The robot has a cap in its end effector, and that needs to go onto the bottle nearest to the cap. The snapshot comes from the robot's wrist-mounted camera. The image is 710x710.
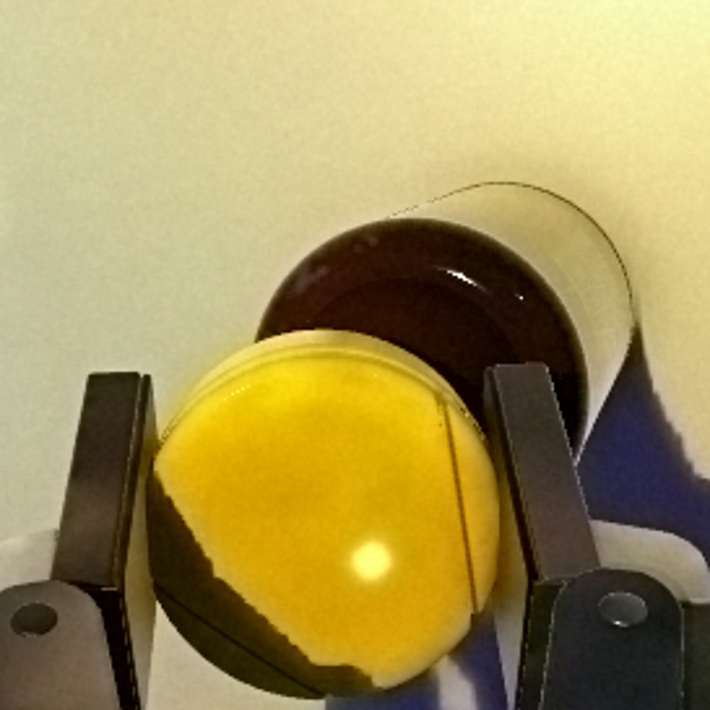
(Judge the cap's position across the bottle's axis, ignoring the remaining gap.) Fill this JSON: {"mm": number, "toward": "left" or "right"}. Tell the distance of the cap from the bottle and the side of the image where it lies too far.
{"mm": 2, "toward": "left"}

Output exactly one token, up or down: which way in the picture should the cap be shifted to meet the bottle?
up

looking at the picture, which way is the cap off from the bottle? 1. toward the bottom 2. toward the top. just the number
1

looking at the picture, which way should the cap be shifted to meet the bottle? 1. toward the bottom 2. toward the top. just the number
2

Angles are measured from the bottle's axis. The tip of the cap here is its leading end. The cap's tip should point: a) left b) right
b
